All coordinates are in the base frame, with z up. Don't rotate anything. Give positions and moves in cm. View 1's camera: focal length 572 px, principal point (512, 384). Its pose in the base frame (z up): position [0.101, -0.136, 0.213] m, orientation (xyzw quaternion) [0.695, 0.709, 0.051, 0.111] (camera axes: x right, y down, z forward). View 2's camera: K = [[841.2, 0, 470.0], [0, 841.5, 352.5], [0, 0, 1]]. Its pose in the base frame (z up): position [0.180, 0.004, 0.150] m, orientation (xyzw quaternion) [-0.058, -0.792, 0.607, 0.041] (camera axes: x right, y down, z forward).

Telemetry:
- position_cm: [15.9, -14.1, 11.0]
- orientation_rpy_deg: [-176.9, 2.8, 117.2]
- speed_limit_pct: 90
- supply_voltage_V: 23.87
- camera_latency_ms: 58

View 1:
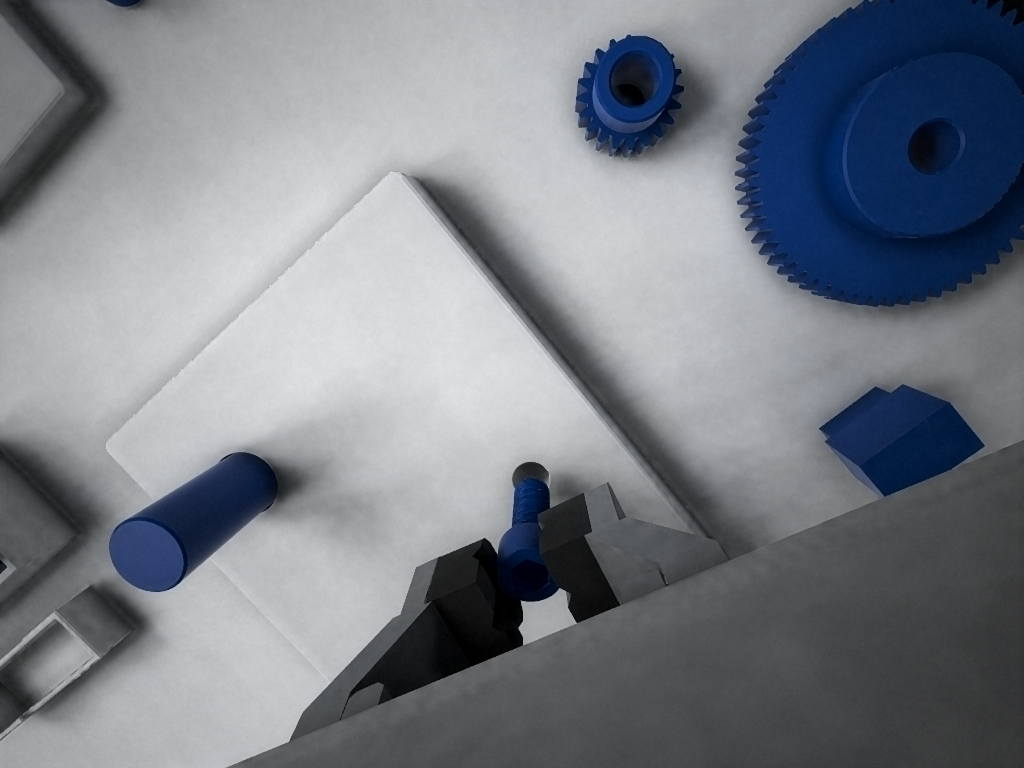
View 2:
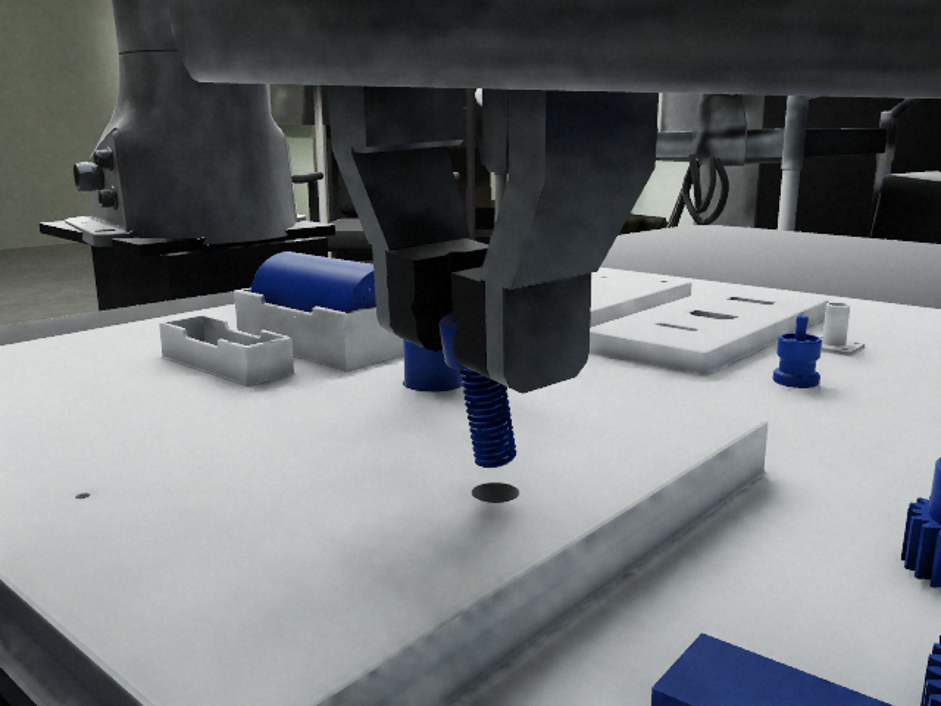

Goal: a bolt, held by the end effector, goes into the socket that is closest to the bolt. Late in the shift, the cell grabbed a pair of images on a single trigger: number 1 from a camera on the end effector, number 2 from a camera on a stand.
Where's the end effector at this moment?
[15.9, -14.1, 11.0]

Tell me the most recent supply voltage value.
23.87 V

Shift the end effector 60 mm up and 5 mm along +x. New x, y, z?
[16.4, -14.1, 17.0]

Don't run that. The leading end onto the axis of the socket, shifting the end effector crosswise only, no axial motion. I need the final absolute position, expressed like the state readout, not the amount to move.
[15.9, -14.2, 11.0]
